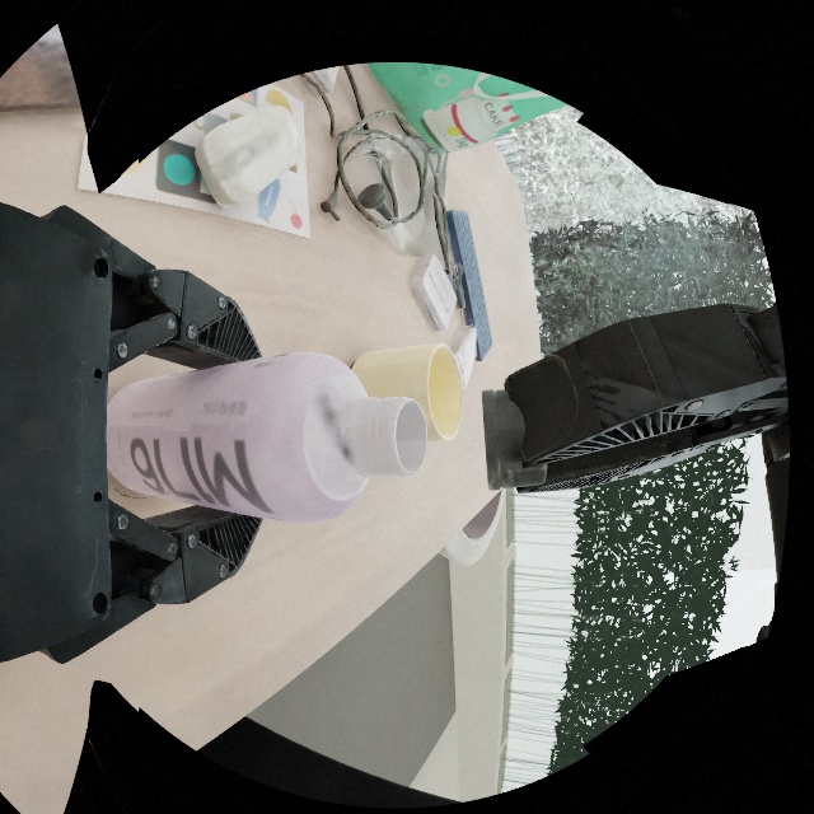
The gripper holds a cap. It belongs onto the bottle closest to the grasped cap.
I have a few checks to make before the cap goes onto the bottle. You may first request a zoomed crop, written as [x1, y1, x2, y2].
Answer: [340, 350, 560, 570]
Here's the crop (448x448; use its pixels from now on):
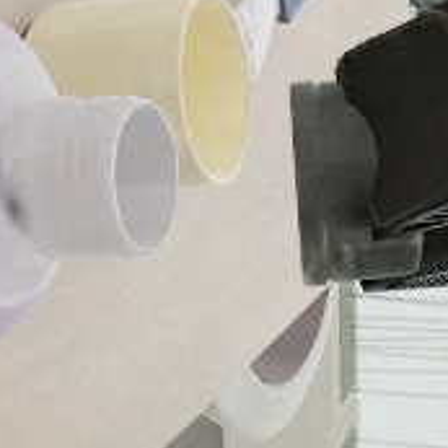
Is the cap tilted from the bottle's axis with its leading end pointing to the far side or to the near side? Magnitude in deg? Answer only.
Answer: 15 degrees to the near side
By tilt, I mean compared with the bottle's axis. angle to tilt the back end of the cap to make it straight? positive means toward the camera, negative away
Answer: +15°
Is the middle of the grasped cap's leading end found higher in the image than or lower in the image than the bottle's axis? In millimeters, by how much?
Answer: 1 mm lower
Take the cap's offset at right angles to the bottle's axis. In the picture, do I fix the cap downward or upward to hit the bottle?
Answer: Fix it upward in the picture.
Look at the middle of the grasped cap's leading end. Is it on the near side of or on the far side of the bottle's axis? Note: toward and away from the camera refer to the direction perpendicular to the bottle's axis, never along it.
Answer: far side
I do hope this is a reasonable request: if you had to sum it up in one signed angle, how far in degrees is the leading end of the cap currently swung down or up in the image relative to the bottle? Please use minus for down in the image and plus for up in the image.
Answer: -3°
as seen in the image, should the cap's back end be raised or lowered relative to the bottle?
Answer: it should be lowered.
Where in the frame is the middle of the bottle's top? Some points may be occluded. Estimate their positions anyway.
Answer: (147, 177)
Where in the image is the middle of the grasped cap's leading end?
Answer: (296, 184)
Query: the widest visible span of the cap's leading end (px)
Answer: 205
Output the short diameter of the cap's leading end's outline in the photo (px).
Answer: 3
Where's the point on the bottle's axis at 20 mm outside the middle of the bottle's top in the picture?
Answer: (272, 175)
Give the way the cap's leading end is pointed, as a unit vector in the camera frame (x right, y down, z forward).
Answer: [-0.98, 0.08, 0.19]
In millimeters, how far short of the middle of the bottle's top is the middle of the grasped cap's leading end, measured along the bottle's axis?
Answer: 22 mm
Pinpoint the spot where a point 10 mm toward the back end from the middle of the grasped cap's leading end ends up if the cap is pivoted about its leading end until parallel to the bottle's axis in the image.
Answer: (361, 183)
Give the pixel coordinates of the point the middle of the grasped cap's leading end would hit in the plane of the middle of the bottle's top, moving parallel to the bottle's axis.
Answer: (163, 186)
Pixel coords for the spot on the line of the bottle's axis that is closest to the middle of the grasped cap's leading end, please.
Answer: (285, 175)
